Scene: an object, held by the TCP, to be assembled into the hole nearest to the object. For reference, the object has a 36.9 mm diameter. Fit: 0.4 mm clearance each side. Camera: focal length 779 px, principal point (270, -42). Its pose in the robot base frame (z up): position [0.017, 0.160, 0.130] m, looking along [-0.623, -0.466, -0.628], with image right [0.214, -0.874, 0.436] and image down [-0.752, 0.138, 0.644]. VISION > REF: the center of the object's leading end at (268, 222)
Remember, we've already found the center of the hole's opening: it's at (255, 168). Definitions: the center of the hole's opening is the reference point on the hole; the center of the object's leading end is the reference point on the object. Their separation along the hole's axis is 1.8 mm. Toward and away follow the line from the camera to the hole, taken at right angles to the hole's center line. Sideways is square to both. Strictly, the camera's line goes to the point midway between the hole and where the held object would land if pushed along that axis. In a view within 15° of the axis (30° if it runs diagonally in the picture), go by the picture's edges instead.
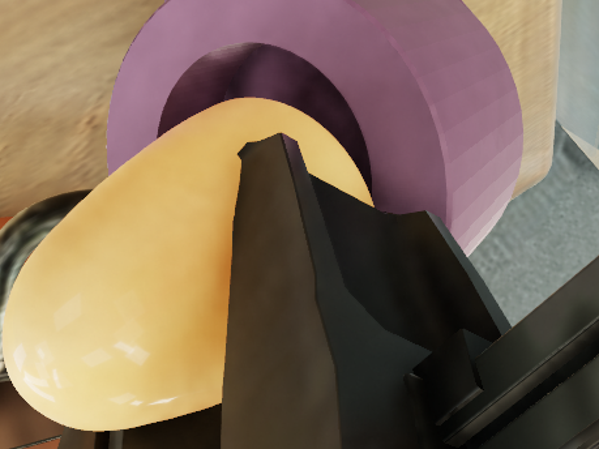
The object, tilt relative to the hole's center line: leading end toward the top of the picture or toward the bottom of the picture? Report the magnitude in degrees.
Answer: 0°
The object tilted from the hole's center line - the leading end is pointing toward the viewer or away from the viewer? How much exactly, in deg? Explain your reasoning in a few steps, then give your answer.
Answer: If it were straight, the object would be seen about 35° from end-on
It's seen about 37° from end-on
Its tail end leans 37 - 35 = 2° away from the viewer, so its leading end points toward the viewer
=> Toward, 2°
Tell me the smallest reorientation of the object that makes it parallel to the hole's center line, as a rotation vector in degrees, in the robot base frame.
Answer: [0, 0, -2]
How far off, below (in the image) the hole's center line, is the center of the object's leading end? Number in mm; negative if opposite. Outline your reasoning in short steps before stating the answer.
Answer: Leading end at (268, 222), hole at (255, 168)
Gap along the axis ≈ 1.8 mm
Pushed straight in, it lands at (274, 218)
Its miss has a component of 53.9 px toward the bottom of the picture
Scale that way ≈ 6.97 px/mm
Offset = 53.9 / 6.97 = 7.7 mm
=> +7.7
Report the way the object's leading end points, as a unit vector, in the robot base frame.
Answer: [-0.40, -0.86, -0.32]
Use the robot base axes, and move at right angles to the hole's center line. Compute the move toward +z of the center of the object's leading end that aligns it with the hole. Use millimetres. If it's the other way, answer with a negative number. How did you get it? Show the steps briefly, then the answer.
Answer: Move toward the bottom of the picture ≈ -7.7 mm, along [-0.39, -0.15, 0.91]
Move away from the viewer ≈ -0.6 mm, along [-0.81, 0.52, -0.27]
z: -7.7 × 0.91 + -0.6 × -0.27 = -6.8 mm
=> -6.8
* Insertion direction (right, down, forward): [0.51, 0.00, 0.86]
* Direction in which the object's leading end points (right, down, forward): [0.52, -0.02, 0.85]
